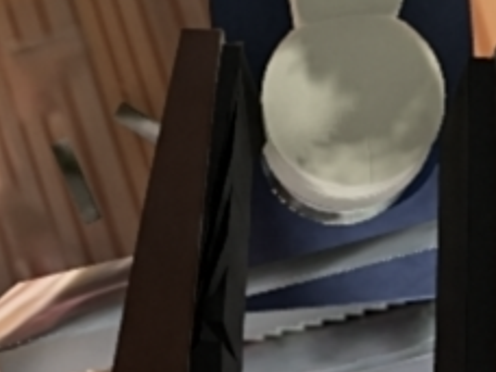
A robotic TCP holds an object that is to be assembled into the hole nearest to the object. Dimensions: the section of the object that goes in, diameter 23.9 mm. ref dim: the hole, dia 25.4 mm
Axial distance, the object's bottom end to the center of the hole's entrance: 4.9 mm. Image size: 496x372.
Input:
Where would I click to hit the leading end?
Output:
[338, 146]
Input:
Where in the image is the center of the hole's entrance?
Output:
[363, 134]
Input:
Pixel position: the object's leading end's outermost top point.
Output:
[337, 69]
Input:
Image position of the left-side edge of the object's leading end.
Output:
[259, 145]
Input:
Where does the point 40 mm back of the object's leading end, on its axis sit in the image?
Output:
[356, 89]
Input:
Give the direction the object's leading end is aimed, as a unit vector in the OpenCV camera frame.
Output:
[-0.02, 0.17, 0.99]
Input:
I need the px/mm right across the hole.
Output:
6.3
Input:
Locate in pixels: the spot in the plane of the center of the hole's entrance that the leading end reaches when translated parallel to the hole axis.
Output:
[337, 141]
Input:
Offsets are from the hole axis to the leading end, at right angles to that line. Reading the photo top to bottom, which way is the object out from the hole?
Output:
Toward the bottom
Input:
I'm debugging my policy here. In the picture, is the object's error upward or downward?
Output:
Downward
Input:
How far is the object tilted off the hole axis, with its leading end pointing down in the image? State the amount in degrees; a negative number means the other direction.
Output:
17.4
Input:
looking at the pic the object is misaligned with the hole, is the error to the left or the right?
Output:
to the left
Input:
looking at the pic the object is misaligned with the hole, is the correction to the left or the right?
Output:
to the right
